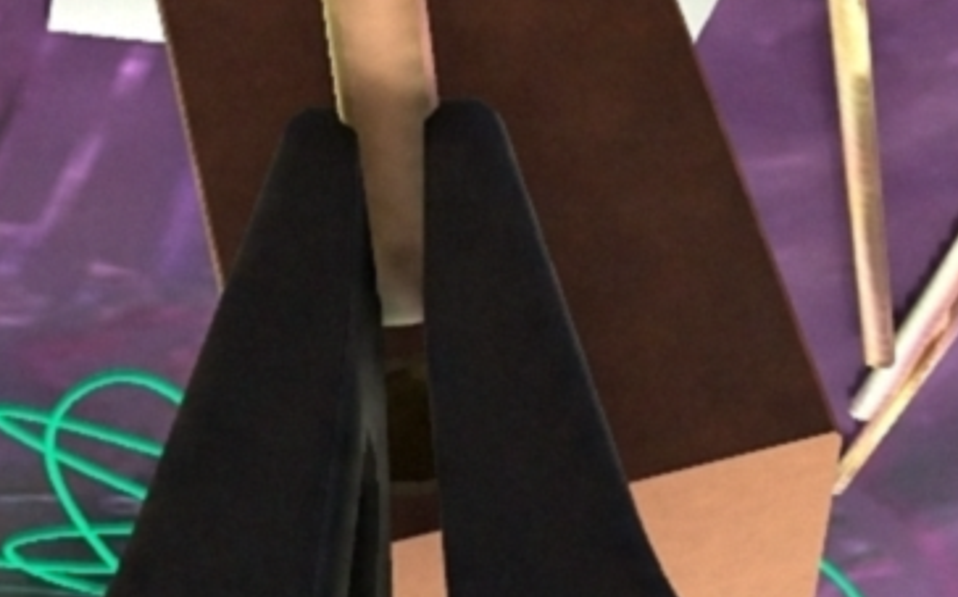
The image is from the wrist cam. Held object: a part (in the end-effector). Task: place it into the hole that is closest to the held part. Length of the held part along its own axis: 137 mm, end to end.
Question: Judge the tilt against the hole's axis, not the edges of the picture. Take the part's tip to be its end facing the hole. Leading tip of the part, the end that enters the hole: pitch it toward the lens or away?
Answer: Away
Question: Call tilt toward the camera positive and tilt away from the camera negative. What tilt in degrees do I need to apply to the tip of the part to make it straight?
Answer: -3.0°
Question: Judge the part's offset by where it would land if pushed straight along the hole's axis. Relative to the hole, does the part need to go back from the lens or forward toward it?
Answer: Back from the lens, 2.2 mm.
